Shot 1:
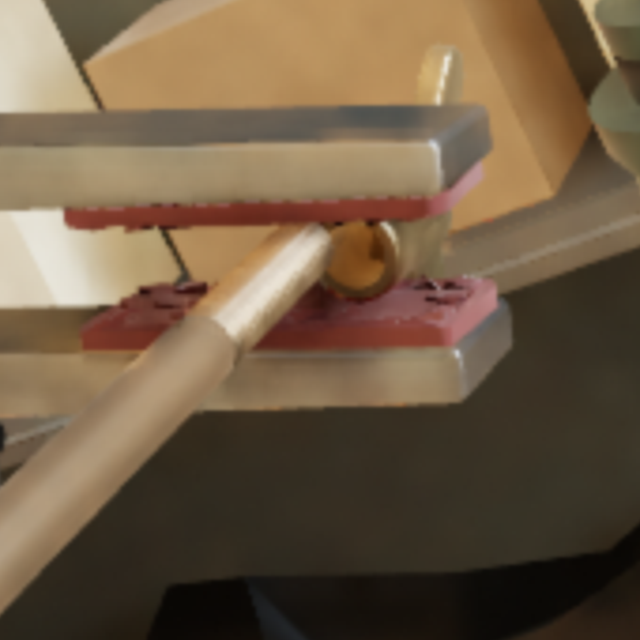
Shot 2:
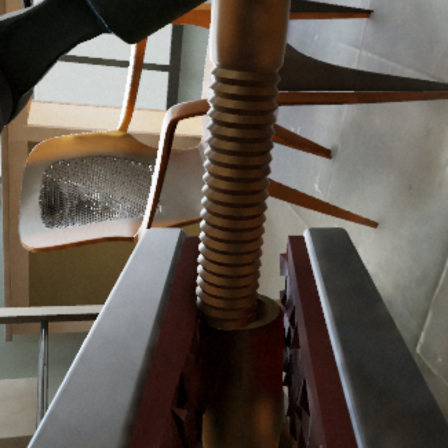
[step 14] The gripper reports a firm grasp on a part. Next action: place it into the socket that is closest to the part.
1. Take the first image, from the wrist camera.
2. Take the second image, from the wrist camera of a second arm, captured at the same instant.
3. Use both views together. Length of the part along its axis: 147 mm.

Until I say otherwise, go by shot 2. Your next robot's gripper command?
Swing the part's rear end 5 degrees to the left, pivoting on its leading end. Move the part 2 mm to the right and 4 mm away from the viewer. Then guide it straight in.
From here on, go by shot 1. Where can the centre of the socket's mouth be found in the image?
[353, 256]
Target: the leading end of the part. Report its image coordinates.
[305, 244]
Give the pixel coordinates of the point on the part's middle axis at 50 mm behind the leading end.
[80, 467]
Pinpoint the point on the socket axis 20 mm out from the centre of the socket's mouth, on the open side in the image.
[283, 315]
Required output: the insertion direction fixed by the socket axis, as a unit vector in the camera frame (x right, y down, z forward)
[0.33, -0.19, 0.93]
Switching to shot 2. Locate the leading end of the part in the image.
[224, 319]
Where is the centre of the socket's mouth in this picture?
[240, 309]
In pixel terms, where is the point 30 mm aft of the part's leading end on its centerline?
[250, 11]
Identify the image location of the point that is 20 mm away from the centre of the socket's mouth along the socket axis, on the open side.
[238, 131]
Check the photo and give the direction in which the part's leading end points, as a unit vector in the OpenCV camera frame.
[-0.08, 0.92, 0.38]
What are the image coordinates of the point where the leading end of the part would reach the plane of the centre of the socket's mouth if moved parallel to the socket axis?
[225, 329]
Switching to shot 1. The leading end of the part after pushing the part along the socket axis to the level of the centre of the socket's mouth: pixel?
[310, 241]
